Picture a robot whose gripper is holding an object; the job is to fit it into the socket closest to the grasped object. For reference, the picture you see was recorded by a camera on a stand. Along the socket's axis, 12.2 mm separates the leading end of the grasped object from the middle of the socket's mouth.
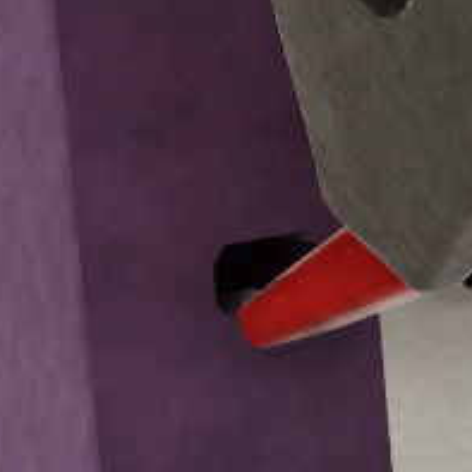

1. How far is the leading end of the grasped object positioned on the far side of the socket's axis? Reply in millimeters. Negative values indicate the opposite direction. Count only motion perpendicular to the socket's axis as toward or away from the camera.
-6.1

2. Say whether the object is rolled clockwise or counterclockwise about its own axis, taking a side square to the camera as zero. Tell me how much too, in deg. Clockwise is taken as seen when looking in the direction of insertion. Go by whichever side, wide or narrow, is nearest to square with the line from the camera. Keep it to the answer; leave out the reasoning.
clockwise, 11 degrees

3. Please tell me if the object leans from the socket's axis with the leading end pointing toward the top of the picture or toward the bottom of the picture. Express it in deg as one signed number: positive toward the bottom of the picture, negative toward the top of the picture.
+26

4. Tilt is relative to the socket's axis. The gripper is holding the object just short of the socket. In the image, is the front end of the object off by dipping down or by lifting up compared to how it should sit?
down
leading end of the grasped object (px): (282, 319)
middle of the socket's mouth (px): (270, 274)
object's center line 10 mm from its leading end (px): (344, 286)
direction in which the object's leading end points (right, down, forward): [-0.39, 0.42, 0.82]
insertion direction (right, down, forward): [-0.40, -0.02, 0.92]
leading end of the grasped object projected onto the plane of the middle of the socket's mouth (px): (214, 301)
